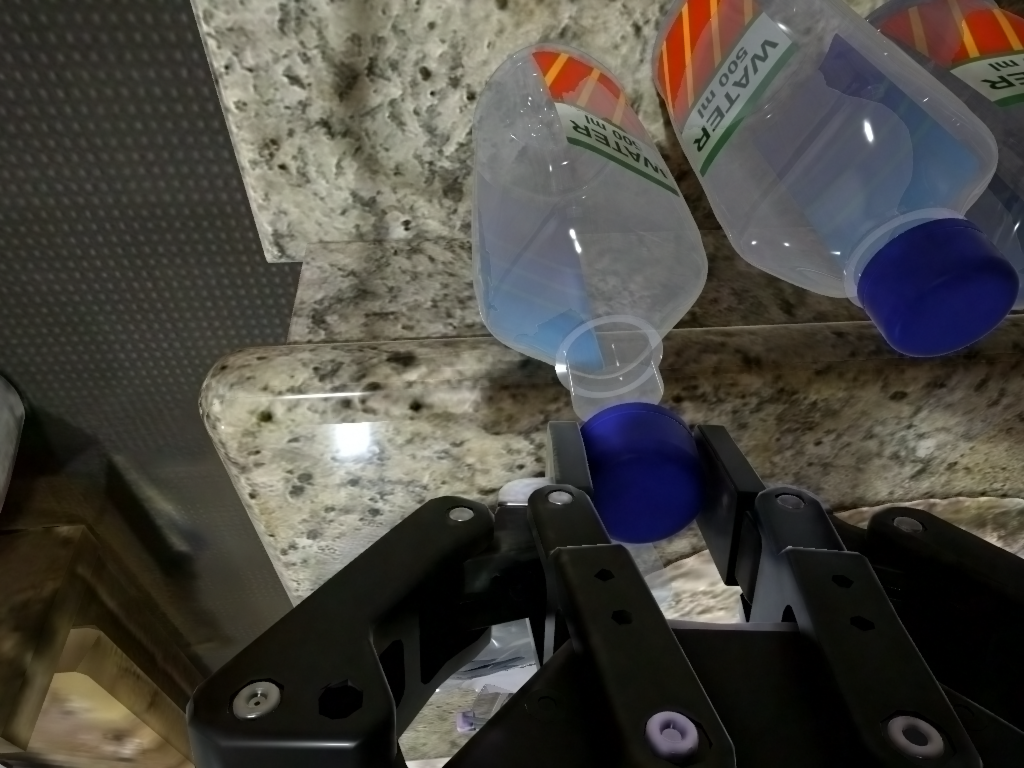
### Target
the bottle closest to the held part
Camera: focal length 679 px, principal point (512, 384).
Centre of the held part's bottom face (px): (631, 453)
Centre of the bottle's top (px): (617, 396)
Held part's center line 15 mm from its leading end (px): (640, 491)
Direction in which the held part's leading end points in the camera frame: [0.02, -0.50, 0.86]
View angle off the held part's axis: 37 deg
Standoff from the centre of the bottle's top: 19.3 mm
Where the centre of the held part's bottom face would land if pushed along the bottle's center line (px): (617, 396)

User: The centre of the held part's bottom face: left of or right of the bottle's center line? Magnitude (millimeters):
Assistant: Left, 0.1 mm

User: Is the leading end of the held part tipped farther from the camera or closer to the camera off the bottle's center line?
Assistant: Farther

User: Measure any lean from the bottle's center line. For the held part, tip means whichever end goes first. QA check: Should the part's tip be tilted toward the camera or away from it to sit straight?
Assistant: The tip should be tilted 18° toward the camera.
